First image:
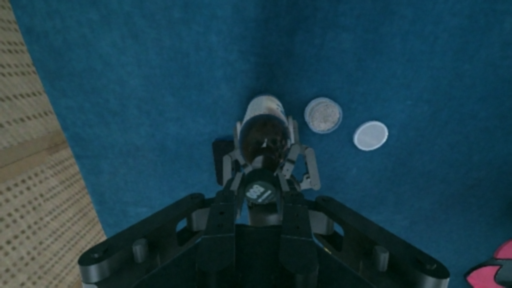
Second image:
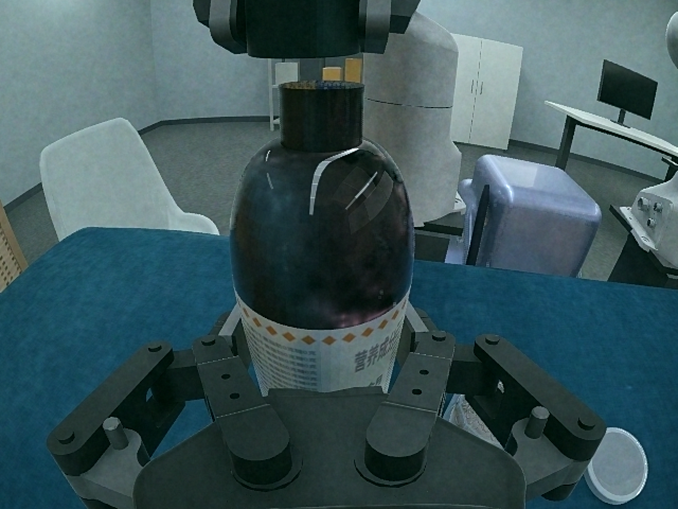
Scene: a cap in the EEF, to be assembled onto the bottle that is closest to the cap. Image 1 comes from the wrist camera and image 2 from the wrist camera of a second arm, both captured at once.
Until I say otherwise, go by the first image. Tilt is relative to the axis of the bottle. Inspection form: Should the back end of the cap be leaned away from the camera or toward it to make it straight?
The back end should be leaned 7° toward the camera.
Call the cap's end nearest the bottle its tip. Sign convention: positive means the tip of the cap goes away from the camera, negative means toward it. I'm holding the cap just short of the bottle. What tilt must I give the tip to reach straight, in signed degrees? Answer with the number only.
7
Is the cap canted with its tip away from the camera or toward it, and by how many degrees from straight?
Tip toward the camera, 7°
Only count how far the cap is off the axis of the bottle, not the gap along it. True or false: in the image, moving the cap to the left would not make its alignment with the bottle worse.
False
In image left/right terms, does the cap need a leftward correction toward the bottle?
No
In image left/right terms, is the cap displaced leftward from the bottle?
Yes
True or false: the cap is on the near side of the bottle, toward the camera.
False
